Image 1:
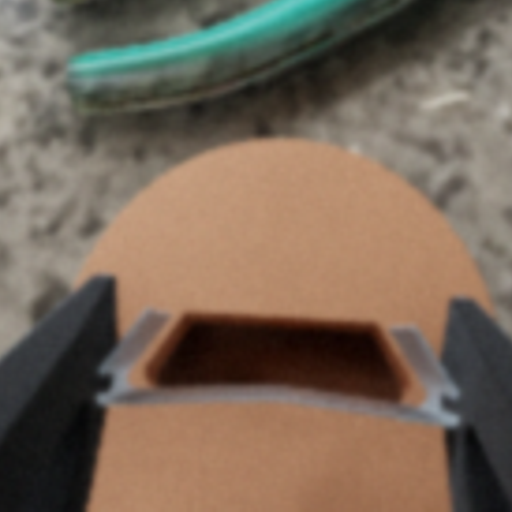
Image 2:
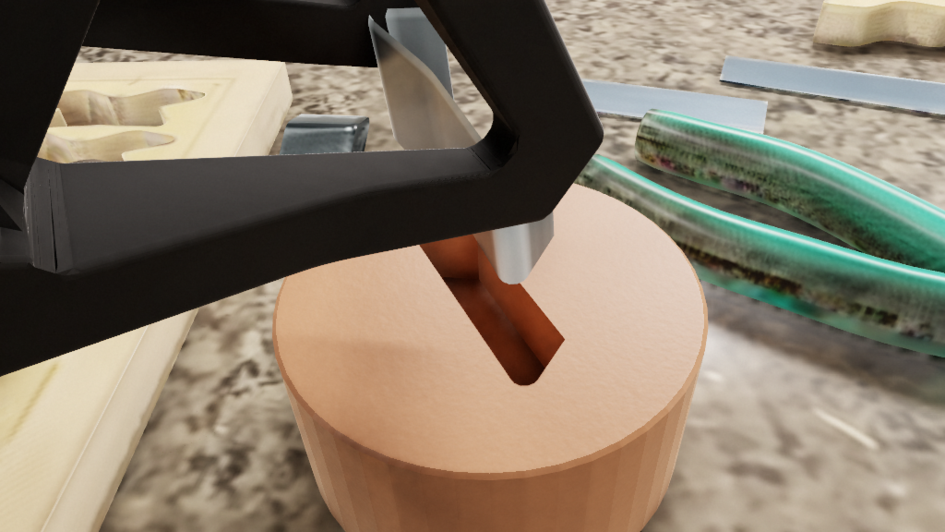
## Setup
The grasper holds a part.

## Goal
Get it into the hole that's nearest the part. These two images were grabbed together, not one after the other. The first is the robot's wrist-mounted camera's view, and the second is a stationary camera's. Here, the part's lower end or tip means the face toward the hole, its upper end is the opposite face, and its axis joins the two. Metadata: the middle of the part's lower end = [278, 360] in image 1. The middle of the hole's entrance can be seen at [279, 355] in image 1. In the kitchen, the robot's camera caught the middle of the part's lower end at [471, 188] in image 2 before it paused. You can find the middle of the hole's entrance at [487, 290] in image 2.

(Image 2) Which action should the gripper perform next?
Tilt the part's upper end 4.3° right and 3.8° away from the camera, pivoting on its lower end. Move the part 2.1 mm right and 1.5 mm away from the camera. Then guide it straight in.
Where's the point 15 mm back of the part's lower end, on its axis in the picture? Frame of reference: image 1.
[278, 363]
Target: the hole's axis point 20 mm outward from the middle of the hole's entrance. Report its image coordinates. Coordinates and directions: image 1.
[276, 344]
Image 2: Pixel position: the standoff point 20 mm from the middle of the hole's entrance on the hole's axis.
[485, 206]
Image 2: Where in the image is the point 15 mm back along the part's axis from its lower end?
[460, 112]
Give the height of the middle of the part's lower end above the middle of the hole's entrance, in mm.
24.9
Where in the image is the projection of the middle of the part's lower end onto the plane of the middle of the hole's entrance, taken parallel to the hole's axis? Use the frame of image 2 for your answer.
[476, 296]
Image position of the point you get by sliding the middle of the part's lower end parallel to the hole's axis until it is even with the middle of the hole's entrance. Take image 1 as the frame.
[280, 371]
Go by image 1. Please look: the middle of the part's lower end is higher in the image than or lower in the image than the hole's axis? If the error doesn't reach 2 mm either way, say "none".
Lower
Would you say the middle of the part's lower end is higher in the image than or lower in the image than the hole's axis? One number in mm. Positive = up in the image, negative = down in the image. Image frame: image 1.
-2.6
